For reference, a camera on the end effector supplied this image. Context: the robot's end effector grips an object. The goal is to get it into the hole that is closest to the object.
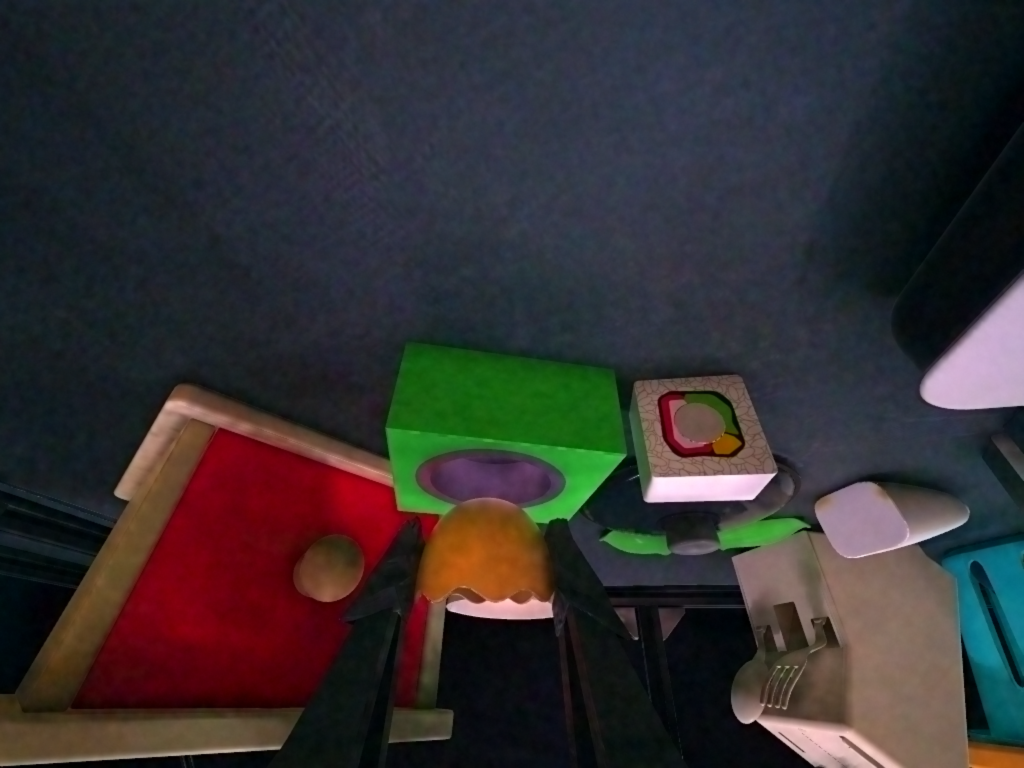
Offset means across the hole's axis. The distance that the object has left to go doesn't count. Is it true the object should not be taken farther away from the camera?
No
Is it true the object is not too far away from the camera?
Yes
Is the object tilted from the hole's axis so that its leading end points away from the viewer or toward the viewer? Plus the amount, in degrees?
toward, 7 degrees
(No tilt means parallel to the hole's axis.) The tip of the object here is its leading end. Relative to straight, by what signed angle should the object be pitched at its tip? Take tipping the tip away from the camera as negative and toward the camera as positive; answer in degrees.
-7°
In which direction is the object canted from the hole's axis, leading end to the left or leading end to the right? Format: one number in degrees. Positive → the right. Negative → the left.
-1
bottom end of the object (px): [488, 499]
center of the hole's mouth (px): [490, 483]
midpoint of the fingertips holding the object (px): [486, 517]
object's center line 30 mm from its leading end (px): [484, 599]
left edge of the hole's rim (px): [429, 480]
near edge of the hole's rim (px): [492, 456]
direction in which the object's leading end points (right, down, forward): [0.01, -0.87, 0.49]
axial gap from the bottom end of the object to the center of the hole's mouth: 6.8 mm
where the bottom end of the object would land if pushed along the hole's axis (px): [489, 480]
